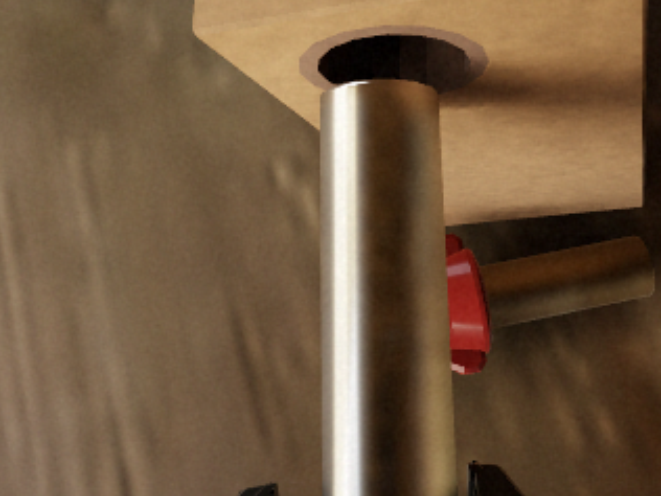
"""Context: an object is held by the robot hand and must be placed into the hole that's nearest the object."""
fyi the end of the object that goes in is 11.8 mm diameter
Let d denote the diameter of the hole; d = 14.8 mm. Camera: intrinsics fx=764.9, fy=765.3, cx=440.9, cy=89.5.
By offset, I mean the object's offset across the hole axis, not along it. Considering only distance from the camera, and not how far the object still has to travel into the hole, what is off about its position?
It is too far from the camera
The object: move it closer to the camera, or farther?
Closer
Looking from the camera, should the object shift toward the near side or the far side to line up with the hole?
Near side
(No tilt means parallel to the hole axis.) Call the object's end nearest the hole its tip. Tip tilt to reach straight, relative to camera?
6° away from the camera.
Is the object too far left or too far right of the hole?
left
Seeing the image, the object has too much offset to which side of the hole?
The left
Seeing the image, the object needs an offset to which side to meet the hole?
The right
